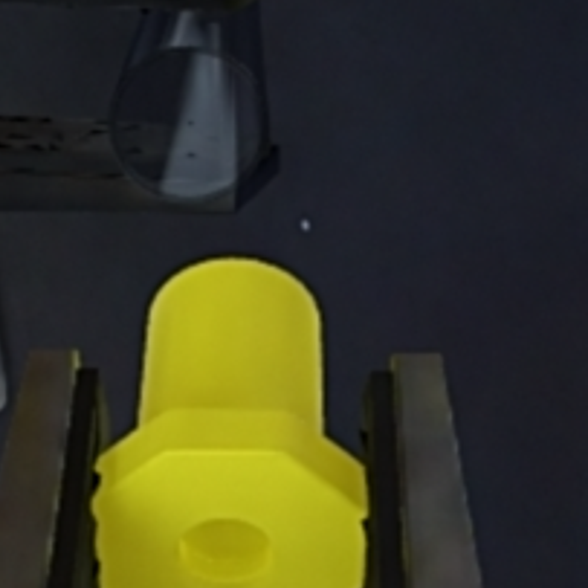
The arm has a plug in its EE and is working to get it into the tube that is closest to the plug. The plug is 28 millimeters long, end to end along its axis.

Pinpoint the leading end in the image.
x=234, y=321
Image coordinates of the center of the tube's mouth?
x=188, y=126
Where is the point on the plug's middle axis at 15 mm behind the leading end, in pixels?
x=230, y=435
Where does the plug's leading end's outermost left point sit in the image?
x=150, y=320
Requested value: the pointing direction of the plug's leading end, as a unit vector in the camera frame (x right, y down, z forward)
[0.00, -0.62, 0.79]
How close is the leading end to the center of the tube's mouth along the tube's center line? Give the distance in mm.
Unclear when looking along the axis: about 41 to 63 mm. A side view would help.
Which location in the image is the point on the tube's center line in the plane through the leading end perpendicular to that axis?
x=177, y=220
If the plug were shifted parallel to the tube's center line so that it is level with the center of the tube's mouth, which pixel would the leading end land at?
x=234, y=208
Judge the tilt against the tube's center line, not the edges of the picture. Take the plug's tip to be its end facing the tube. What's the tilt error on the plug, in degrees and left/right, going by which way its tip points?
2° right
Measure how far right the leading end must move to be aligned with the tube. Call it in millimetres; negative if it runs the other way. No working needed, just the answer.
-5.3
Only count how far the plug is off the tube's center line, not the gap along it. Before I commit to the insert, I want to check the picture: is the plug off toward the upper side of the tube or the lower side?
It's off toward the lower side in the picture.
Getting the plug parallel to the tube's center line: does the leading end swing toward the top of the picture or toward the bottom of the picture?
Down
